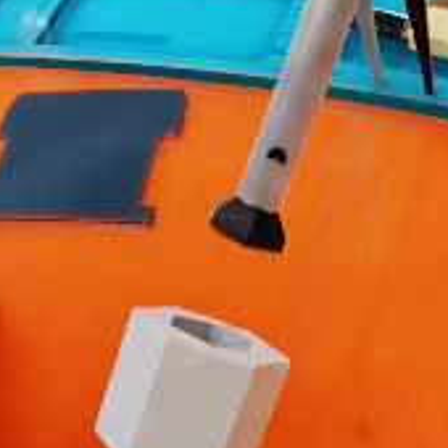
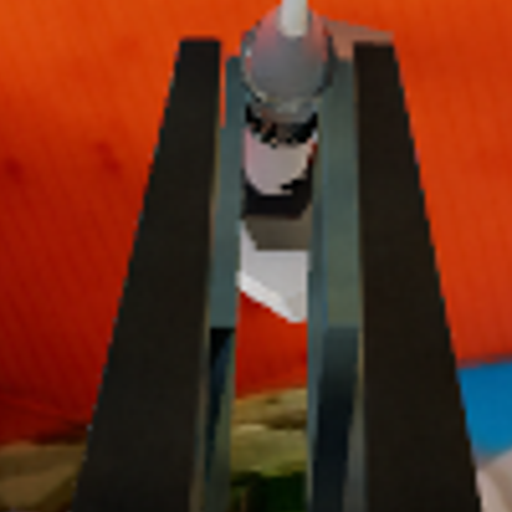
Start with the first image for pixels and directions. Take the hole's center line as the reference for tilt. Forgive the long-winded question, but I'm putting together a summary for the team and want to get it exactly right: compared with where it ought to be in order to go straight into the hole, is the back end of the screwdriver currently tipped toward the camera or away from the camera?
Toward
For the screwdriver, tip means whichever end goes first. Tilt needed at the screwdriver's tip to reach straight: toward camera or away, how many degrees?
Toward, 8°
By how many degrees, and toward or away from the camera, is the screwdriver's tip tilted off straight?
8 degrees, away from the camera.
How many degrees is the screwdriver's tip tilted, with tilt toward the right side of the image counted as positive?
-3°
